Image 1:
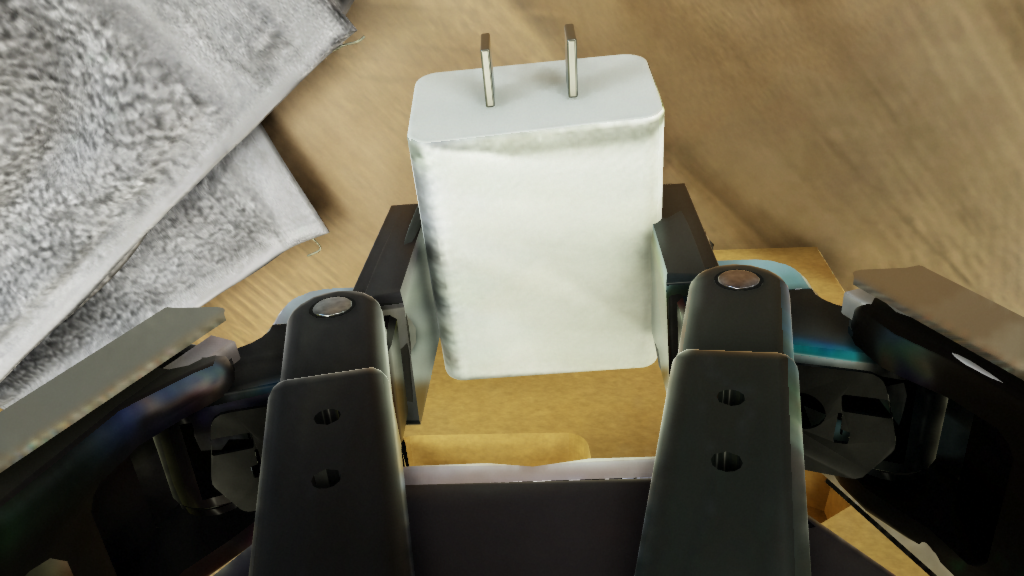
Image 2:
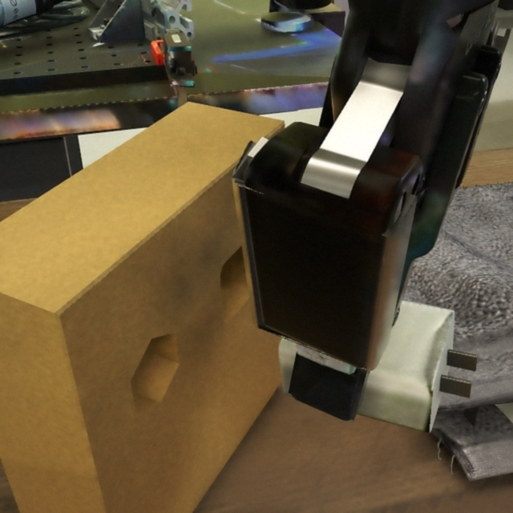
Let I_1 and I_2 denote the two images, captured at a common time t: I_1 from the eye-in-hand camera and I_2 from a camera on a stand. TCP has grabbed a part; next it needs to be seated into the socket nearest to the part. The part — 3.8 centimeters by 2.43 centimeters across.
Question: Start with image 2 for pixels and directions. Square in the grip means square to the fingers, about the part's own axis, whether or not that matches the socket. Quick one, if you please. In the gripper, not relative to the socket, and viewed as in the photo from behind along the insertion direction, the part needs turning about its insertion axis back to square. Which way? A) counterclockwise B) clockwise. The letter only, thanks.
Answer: B
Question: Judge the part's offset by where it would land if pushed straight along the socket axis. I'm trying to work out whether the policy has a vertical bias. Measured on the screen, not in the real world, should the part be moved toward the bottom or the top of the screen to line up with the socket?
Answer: Top
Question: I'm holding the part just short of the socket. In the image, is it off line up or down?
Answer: down
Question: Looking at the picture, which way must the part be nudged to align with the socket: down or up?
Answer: Up
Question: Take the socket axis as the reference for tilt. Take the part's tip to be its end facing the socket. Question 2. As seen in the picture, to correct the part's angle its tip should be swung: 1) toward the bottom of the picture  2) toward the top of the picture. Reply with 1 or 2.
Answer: 2
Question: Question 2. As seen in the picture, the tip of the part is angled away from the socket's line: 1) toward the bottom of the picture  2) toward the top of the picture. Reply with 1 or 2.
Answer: 1
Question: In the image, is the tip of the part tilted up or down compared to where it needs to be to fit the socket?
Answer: down
